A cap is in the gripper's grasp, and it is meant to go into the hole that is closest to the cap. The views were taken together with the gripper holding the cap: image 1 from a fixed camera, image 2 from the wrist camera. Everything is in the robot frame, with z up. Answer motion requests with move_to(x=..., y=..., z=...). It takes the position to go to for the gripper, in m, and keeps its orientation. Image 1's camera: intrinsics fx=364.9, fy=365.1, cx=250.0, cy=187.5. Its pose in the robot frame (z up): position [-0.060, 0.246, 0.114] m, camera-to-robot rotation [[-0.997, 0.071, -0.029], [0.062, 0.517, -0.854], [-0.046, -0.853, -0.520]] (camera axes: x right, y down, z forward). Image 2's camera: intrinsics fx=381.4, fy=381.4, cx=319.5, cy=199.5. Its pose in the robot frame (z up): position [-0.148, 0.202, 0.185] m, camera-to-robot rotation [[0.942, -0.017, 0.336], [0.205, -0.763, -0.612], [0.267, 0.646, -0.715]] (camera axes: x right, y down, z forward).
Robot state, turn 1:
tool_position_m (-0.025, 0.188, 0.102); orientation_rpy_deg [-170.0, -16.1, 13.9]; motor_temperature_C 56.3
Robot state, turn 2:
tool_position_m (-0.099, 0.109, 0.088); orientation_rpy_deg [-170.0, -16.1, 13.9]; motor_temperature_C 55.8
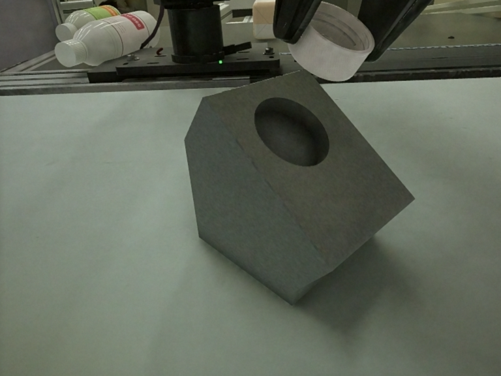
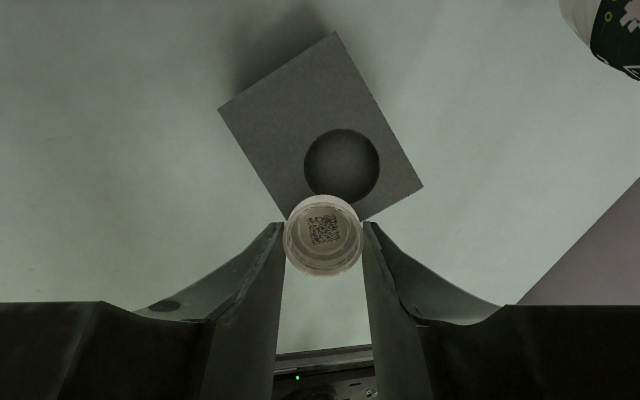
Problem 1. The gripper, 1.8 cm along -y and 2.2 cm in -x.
move_to(x=-0.121, y=0.091, z=0.088)
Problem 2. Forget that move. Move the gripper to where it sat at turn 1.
move_to(x=-0.025, y=0.188, z=0.102)
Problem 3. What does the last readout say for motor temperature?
55.8 C
